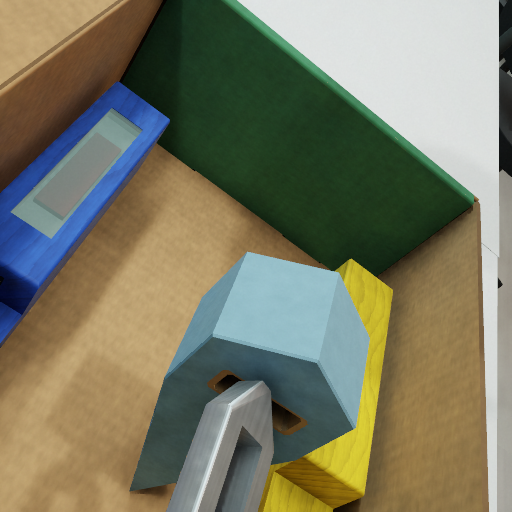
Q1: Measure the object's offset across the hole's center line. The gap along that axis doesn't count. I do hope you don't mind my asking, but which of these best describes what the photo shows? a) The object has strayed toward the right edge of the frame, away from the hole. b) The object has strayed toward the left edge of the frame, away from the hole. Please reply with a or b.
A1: b

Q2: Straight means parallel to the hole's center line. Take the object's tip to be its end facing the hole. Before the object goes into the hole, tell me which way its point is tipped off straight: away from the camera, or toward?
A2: Toward

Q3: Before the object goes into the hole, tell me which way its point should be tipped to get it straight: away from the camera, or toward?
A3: Away

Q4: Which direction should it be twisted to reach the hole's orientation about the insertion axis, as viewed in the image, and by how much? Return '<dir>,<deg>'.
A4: counterclockwise,29

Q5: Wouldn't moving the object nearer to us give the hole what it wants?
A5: No
